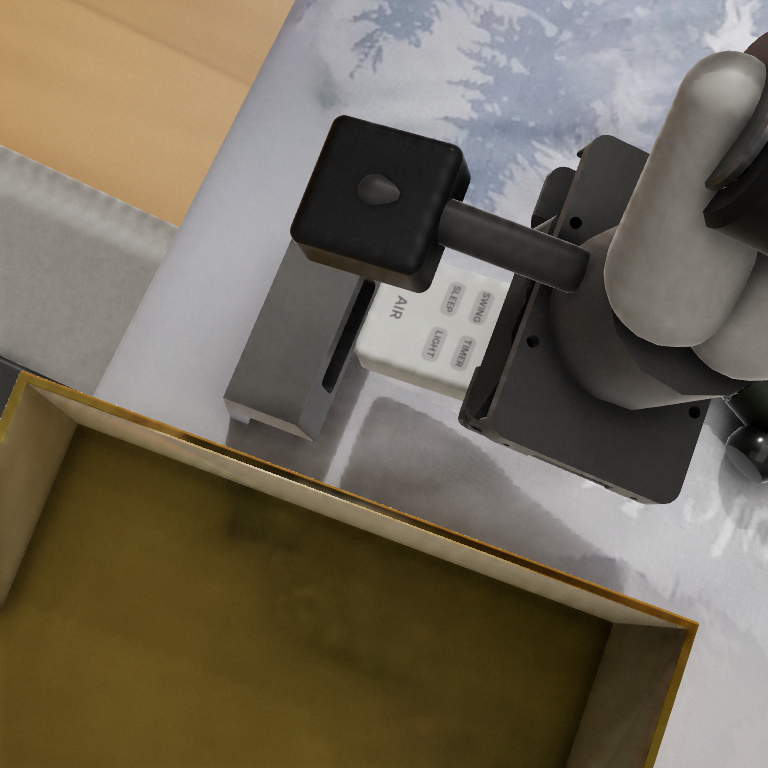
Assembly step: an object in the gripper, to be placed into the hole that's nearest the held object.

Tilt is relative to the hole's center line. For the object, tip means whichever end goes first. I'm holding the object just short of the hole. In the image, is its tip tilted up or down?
Down
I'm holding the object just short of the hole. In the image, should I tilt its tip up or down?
Up
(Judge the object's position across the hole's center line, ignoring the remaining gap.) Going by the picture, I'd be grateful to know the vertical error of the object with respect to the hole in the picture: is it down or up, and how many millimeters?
Up, 13.0 mm
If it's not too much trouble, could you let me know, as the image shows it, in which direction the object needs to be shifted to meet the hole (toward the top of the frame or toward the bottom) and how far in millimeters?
Toward the bottom of the frame, 13.0 mm
